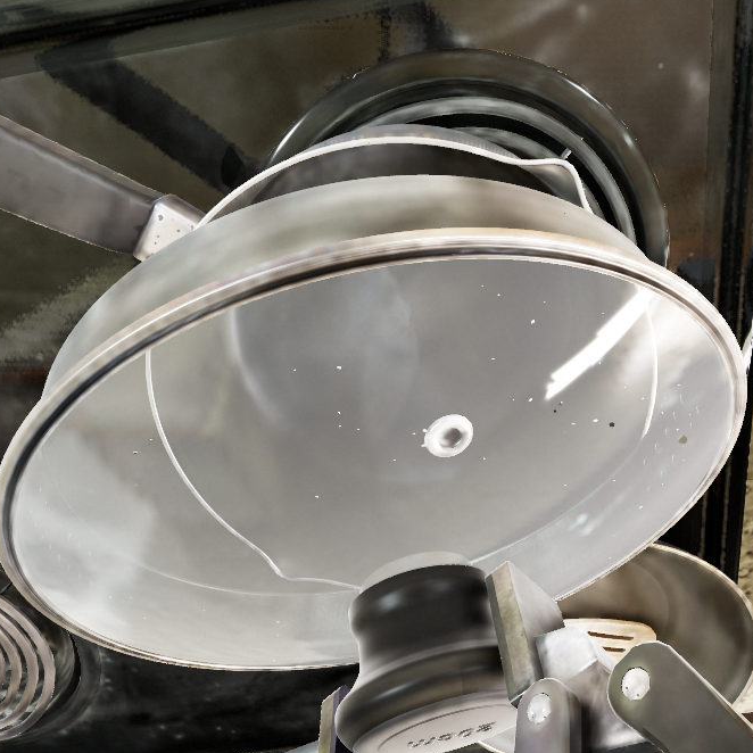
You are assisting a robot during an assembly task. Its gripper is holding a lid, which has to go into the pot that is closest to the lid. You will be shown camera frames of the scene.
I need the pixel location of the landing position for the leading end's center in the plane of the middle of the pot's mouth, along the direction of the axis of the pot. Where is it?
(393, 386)

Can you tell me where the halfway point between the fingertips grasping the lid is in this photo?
(436, 644)

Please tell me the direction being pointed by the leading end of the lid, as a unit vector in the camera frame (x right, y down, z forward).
[-0.22, -0.72, 0.66]

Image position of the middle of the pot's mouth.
(404, 403)

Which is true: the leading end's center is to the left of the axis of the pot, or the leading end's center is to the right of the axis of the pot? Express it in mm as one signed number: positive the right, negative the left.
-4.7

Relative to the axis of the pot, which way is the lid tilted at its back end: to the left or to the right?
Right

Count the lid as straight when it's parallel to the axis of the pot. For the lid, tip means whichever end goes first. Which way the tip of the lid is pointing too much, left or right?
It points too much to the left.

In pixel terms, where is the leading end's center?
(389, 452)

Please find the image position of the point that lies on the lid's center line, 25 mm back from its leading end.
(403, 519)

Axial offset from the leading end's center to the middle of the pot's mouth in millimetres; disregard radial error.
48.0 mm

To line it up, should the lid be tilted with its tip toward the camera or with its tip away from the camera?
Tilt it 21° with its tip away from the camera.

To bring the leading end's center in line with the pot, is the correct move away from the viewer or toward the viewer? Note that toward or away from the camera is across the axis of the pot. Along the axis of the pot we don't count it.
Away
